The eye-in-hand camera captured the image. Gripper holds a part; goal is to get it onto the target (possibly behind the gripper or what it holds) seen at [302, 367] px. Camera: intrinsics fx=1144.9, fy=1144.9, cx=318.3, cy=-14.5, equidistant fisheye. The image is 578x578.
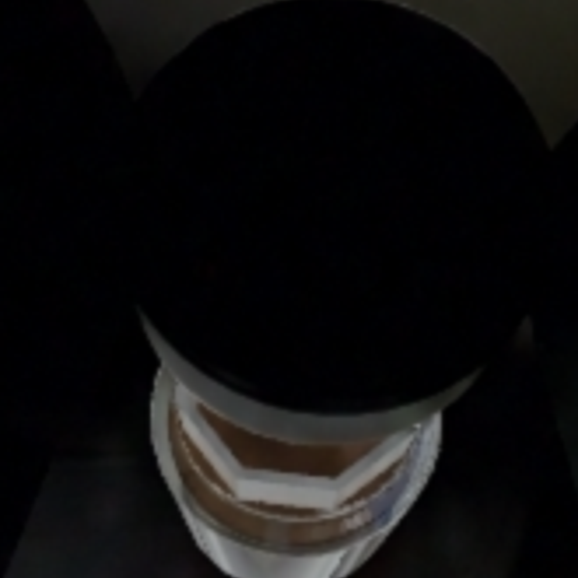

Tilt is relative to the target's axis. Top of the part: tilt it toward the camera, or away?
Away
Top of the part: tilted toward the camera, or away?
Toward
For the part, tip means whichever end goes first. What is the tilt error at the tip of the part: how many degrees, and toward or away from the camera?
5° away from the camera
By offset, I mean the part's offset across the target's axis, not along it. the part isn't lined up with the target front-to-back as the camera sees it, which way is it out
back, away from the camera
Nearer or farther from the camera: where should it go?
nearer
